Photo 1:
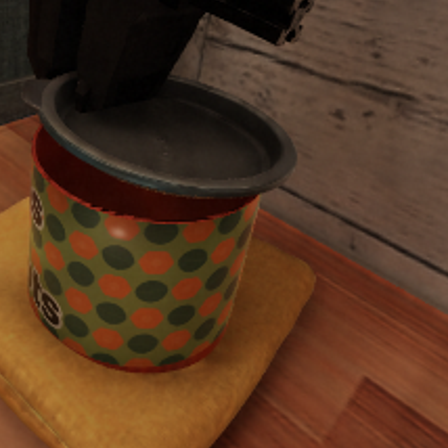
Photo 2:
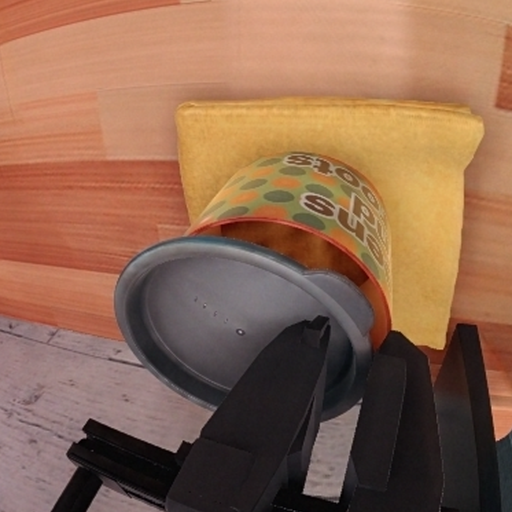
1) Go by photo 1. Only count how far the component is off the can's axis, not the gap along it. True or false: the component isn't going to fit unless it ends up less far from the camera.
False
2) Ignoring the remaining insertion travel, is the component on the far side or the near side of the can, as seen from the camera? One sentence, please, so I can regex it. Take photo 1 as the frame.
It is on the near side.
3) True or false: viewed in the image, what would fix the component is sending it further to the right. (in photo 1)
False
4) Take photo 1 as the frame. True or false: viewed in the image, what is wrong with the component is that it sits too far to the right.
True
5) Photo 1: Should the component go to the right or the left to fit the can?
It should go to the left.
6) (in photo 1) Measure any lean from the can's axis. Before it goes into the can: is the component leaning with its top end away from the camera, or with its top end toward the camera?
away
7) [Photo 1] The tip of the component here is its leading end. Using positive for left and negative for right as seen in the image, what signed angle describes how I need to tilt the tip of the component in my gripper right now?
-5°
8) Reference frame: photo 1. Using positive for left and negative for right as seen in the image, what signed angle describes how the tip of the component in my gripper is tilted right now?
5°
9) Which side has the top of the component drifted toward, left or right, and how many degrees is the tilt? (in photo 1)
Right, 5°
